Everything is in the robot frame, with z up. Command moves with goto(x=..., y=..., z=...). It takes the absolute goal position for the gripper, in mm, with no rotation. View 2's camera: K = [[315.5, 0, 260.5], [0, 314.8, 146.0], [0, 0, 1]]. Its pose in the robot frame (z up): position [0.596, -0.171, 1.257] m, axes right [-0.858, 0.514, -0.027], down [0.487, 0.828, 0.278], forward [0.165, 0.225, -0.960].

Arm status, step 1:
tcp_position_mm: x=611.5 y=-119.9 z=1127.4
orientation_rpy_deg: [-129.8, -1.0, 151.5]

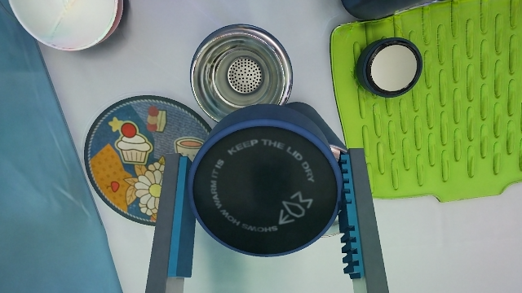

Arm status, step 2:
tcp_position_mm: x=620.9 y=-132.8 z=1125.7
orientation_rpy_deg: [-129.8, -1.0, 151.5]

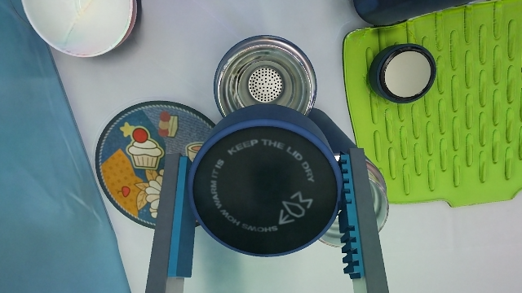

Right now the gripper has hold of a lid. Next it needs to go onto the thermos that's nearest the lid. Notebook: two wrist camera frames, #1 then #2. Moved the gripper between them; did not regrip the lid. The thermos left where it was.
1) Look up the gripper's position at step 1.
x=611.5 y=-119.9 z=1127.4
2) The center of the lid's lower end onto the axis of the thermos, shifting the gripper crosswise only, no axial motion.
goto(x=605.7, y=-161.1, z=1125.7)
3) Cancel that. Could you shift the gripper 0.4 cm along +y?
goto(x=620.9, y=-128.8, z=1125.7)
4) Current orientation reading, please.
[-129.8, -1.0, 151.5]
